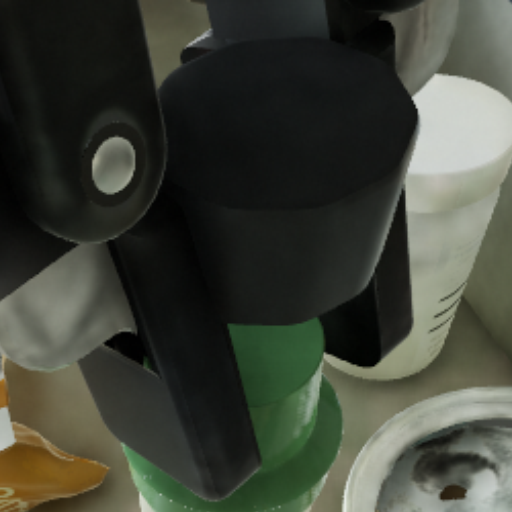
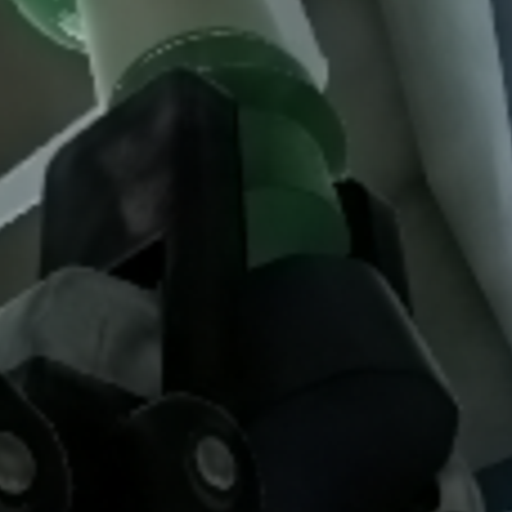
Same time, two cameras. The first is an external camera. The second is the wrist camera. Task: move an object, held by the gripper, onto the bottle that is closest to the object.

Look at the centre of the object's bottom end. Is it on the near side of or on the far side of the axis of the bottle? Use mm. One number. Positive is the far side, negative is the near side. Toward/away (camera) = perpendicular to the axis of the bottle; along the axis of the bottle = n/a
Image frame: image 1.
1
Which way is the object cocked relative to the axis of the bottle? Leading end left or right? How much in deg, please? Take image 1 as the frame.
left, 1°
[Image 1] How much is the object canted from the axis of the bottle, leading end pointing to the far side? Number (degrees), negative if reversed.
4
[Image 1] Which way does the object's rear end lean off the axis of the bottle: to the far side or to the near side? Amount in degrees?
near side, 4°
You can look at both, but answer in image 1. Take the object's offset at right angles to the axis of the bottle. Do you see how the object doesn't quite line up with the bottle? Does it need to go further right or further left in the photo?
It needs to go further left.
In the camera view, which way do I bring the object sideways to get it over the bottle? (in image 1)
To the left
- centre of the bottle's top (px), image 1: [231, 338]
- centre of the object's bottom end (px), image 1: [260, 239]
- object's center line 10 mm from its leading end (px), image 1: [269, 159]
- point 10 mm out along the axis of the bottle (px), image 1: [235, 273]
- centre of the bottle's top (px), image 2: [257, 263]
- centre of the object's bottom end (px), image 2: [285, 345]
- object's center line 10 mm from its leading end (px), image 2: [320, 422]
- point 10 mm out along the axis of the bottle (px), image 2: [279, 330]
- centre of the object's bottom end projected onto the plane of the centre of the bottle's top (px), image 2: [253, 247]
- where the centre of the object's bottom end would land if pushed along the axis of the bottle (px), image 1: [252, 334]
